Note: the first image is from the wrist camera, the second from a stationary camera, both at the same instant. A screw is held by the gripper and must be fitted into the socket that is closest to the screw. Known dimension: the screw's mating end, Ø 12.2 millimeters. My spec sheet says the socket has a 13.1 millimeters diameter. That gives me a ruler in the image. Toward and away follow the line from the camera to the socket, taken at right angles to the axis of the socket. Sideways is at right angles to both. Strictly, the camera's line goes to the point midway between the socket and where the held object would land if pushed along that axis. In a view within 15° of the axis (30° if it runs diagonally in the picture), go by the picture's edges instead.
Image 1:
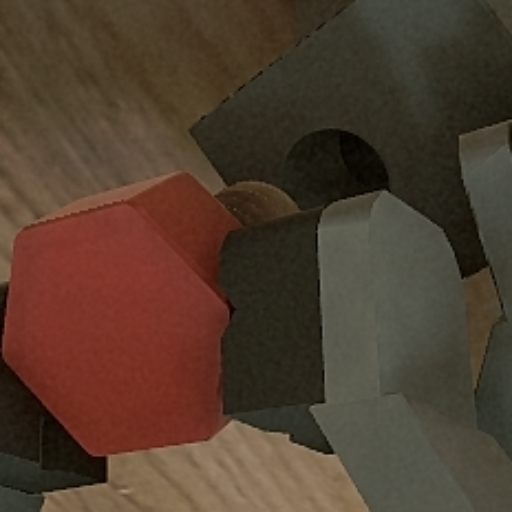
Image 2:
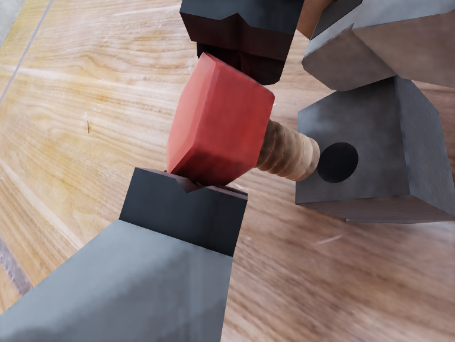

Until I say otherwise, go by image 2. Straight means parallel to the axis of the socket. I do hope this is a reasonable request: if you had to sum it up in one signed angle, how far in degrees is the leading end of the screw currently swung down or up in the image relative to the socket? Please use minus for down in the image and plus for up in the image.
+2°
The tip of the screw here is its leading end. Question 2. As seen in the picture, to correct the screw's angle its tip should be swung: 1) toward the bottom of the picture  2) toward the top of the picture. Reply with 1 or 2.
1
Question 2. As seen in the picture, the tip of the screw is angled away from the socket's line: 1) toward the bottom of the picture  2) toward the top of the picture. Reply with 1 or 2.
2
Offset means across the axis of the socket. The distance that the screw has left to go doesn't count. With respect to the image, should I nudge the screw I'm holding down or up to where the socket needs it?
up
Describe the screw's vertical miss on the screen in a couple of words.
Too far down
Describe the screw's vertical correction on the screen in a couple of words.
Move it up
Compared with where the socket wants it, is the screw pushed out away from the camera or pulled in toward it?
Pulled in
